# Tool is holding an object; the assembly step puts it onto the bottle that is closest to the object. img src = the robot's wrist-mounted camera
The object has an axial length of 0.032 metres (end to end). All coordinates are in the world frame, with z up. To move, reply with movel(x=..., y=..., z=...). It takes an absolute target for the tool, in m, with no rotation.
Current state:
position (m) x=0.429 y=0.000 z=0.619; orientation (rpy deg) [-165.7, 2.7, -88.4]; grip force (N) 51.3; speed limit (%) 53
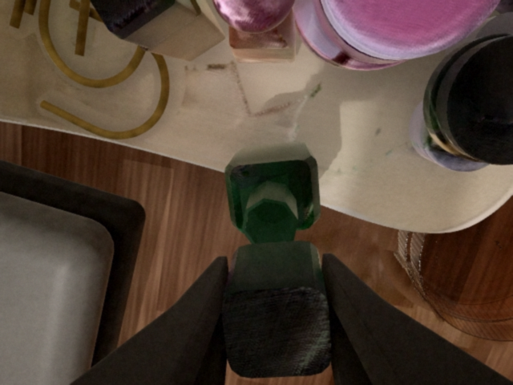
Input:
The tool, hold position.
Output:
movel(x=0.429, y=0.000, z=0.619)
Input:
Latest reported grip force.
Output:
51.3 N
